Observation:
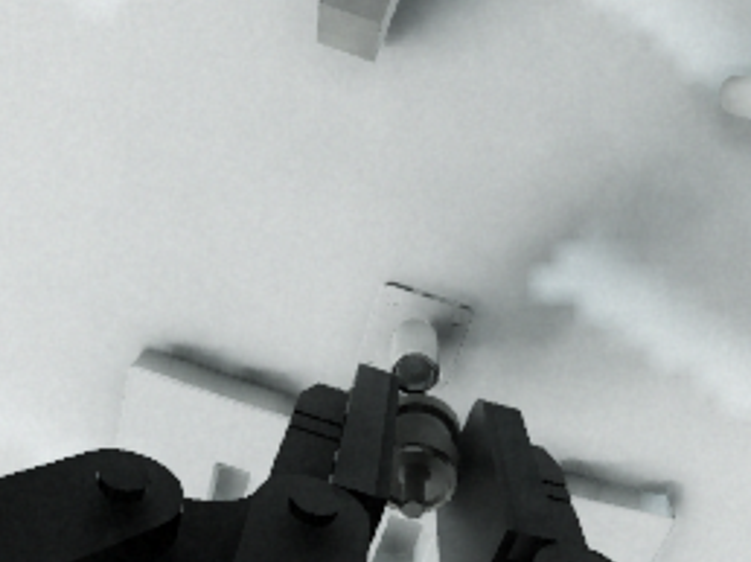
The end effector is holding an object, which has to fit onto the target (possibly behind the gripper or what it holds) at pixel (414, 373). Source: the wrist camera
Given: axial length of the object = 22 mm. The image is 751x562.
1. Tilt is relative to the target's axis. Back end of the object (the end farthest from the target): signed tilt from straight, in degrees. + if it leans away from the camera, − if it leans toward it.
2.7°
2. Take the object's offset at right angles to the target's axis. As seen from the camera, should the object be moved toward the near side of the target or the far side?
near
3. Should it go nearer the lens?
Yes
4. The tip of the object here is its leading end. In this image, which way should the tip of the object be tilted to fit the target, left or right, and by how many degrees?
Left, 2.0 degrees
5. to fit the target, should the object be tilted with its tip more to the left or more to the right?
left
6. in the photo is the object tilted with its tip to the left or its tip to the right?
right
